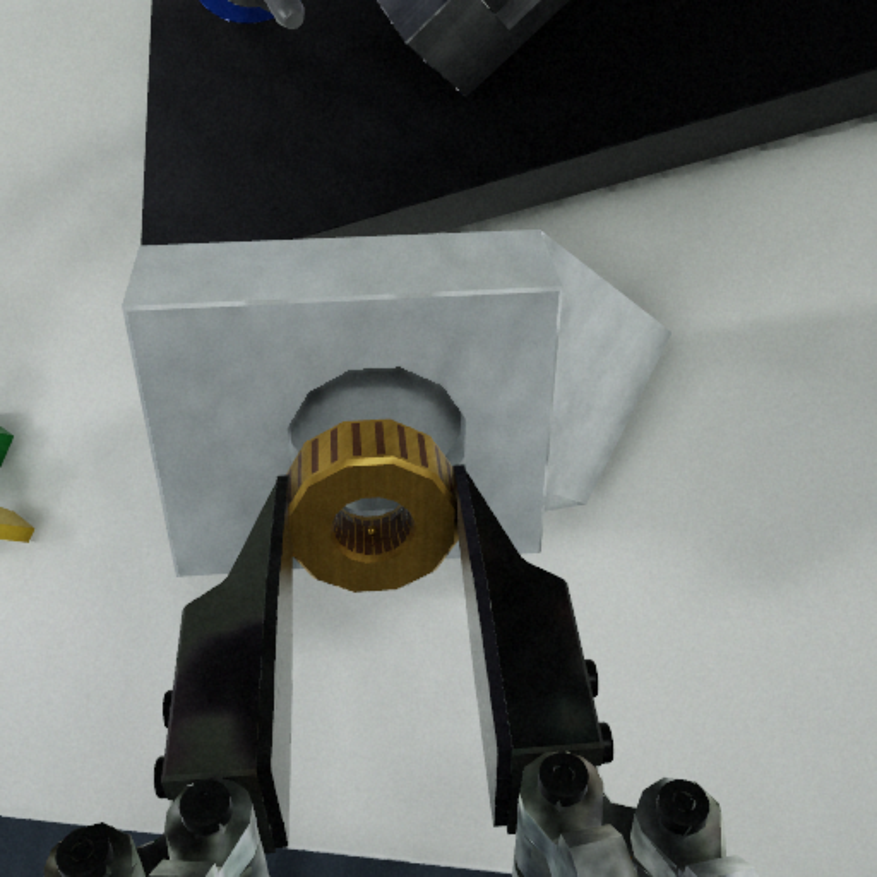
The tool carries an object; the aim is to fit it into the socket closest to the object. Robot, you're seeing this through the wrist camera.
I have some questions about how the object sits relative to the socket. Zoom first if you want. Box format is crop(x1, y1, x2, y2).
crop(180, 190, 550, 560)
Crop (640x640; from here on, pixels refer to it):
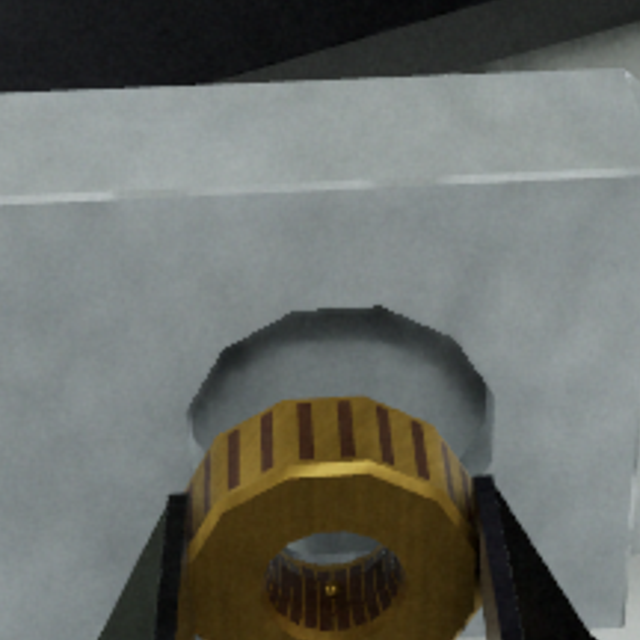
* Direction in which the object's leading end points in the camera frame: [-0.09, -0.57, 0.81]
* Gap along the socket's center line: 1.89 cm
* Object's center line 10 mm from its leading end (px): (333, 575)
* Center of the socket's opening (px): (342, 436)
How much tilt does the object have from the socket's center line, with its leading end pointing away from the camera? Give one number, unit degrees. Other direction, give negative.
1
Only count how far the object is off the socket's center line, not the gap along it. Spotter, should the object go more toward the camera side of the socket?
No
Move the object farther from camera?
Yes
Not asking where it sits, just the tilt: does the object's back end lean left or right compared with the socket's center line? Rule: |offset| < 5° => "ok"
ok
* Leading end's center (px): (328, 510)
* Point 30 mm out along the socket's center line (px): (358, 624)
